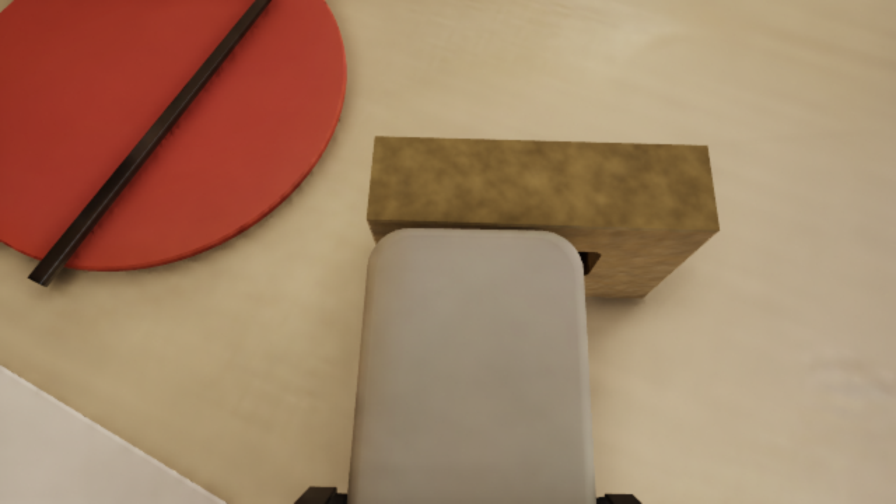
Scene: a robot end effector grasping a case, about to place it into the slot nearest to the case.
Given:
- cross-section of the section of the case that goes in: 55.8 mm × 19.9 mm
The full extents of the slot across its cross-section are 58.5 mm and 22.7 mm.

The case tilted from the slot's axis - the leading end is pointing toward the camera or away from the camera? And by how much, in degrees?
toward, 1°
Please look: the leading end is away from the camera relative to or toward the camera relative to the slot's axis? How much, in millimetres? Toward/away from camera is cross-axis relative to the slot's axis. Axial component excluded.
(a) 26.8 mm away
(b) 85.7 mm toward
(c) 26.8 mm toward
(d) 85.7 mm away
c
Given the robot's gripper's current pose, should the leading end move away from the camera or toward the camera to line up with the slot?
away
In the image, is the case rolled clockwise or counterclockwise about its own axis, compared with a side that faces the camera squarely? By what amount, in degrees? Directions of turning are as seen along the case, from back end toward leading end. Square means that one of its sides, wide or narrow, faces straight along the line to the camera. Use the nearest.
clockwise, 1°
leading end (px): (475, 240)
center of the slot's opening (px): (503, 261)
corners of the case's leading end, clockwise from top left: (389, 224), (562, 228), (551, 253), (397, 250)
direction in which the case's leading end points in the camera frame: [0.03, -0.94, 0.35]
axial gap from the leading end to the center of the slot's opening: 3.5 mm
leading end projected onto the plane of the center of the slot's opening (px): (475, 228)
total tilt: 1°
